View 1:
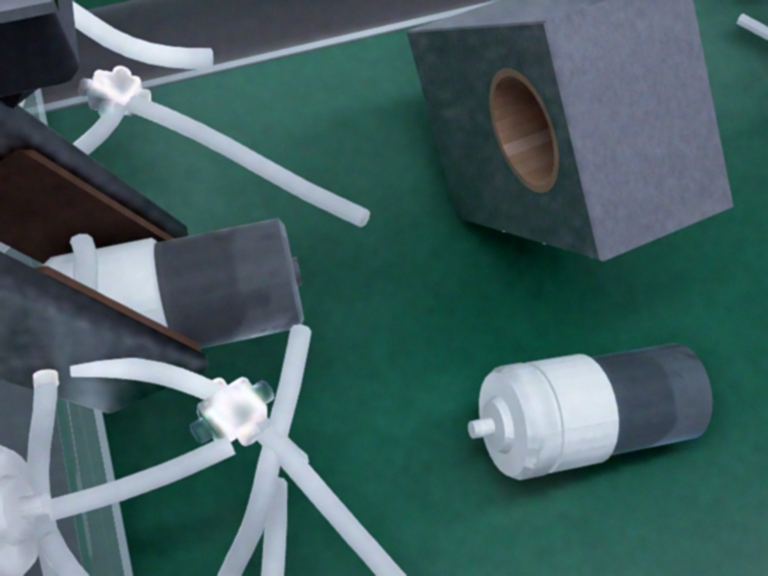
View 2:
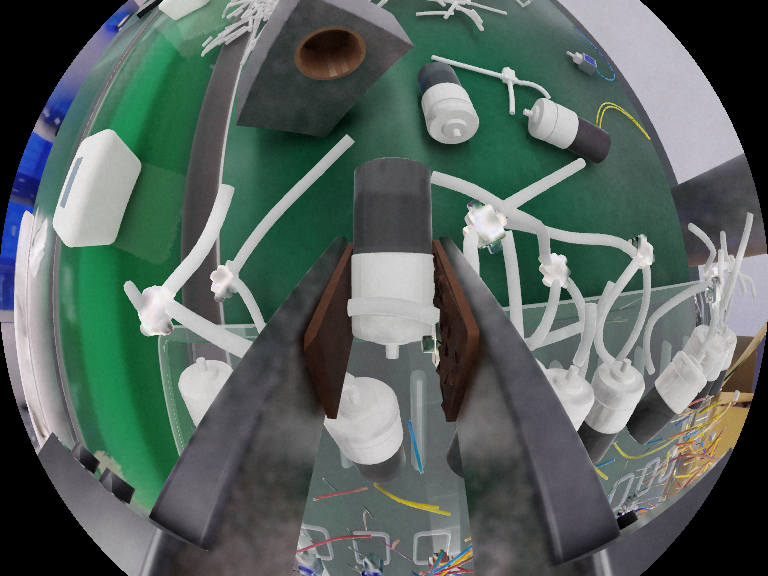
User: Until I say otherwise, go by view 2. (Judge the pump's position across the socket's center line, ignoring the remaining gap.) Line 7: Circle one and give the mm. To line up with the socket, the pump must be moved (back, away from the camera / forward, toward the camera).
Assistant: Forward, toward the camera, 6.9 mm

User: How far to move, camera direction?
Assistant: 6.9 mm toward the camera.

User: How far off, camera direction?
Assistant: 6.9 mm too far from the camera.

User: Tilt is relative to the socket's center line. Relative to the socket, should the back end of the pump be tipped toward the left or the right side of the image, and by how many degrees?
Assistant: Toward the right side, 15 degrees

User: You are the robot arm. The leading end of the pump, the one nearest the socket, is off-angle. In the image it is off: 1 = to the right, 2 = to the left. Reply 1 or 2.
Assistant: 1

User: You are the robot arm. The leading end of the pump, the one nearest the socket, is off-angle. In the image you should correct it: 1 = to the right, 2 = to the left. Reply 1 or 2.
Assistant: 2

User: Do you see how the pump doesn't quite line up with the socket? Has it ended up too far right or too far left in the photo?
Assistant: It's ended up too far right.

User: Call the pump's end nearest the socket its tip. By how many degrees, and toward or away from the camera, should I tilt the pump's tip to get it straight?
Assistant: 6 degrees, away from the camera.

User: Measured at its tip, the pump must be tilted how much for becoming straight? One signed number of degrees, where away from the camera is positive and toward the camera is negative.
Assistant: +6°
